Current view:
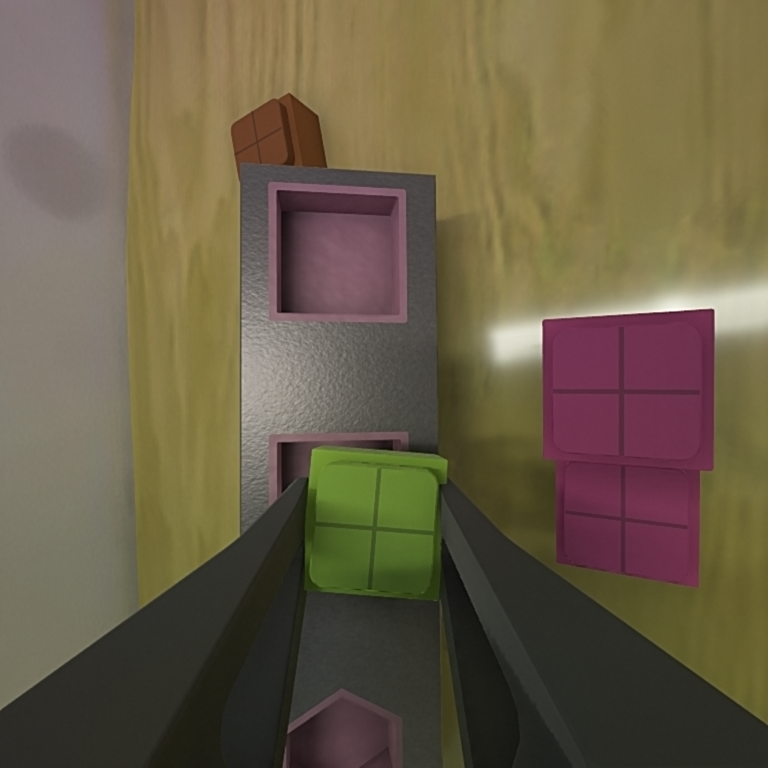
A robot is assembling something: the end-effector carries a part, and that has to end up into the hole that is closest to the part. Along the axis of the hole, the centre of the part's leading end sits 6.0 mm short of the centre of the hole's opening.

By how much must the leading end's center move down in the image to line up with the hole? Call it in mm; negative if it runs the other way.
0
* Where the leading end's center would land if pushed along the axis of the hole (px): (372, 503)
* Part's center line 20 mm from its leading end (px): (374, 524)
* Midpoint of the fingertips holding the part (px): (373, 496)
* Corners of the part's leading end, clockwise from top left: (322, 445), (437, 454), (428, 573), (310, 564)
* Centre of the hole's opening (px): (340, 502)
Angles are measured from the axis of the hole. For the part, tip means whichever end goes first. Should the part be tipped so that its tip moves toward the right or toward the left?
Its tip should move toward the left.
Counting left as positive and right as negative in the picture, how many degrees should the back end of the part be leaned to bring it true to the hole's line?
-7.1°
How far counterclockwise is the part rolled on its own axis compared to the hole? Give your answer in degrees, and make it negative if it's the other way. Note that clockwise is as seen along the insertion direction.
-5.5
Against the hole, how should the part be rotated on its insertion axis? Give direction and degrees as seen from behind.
Anticlockwise 5.5°
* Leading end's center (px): (374, 508)
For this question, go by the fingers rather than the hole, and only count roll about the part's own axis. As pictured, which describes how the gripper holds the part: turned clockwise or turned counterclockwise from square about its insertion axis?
It's held turned clockwise from square.
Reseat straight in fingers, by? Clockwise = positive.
-5.1°
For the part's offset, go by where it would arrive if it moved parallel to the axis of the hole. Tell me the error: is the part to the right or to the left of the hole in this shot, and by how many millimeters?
To the right, 9 millimeters
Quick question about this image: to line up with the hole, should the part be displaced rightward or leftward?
It should be displaced leftward.
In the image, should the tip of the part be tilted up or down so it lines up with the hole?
up
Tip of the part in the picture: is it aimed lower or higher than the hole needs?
lower
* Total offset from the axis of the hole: 9 mm
